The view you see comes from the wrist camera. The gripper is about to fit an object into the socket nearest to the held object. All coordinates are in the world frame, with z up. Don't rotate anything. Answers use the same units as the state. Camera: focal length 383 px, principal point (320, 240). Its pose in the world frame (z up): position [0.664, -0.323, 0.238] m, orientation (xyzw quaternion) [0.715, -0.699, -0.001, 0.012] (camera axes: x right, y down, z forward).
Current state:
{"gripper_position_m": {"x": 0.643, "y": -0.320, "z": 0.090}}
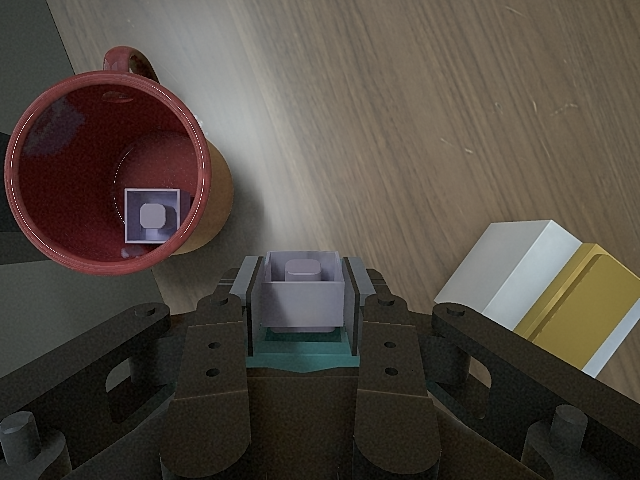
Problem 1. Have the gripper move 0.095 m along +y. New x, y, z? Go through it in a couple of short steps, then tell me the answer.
Now at {"x": 0.643, "y": -0.320, "z": 0.090}
Move by {"x": 0.000, "y": 0.095, "z": 0.000}
x: 0.643 + 0.000 = 0.643
y: -0.320 + 0.095 = -0.225
z: 0.090 + 0.000 = 0.090
Answer: {"x": 0.643, "y": -0.225, "z": 0.090}
